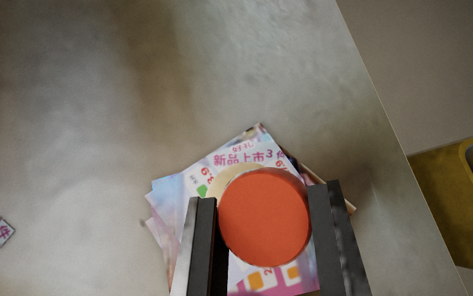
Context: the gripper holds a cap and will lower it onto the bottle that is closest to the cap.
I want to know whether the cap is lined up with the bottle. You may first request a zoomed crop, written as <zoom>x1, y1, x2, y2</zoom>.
<zoom>200, 146, 350, 296</zoom>
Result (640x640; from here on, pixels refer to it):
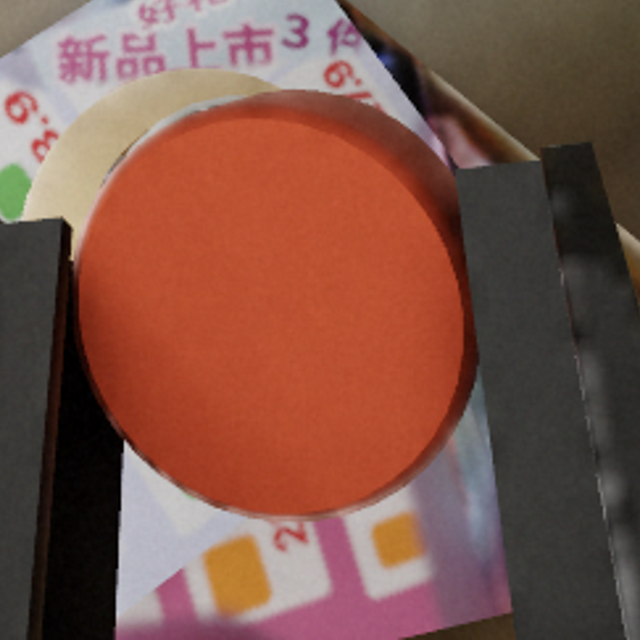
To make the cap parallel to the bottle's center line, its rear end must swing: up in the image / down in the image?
Up
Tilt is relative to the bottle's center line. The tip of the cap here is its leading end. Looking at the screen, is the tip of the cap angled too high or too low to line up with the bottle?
Too high
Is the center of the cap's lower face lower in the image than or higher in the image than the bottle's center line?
Lower
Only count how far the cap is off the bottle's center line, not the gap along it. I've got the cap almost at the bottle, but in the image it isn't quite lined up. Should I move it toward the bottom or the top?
top
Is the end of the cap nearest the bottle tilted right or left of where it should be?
right
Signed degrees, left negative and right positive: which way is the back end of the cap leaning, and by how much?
-23°
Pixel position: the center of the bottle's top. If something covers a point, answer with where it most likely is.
(246, 241)
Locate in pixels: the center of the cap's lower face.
(300, 268)
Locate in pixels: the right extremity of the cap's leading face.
(487, 285)
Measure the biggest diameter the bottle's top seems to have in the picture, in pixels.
304 px
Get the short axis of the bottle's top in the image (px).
289 px
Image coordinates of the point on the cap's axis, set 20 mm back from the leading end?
(260, 315)
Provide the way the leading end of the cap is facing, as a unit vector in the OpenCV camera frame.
[0.31, 0.00, 0.95]
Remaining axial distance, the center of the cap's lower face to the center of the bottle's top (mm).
Can't tell exactly when looking along the axis: probably 3 to 18 mm. A side view would settle it.
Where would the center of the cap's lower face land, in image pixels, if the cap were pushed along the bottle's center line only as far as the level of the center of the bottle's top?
(280, 269)
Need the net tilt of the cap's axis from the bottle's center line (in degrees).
26 degrees
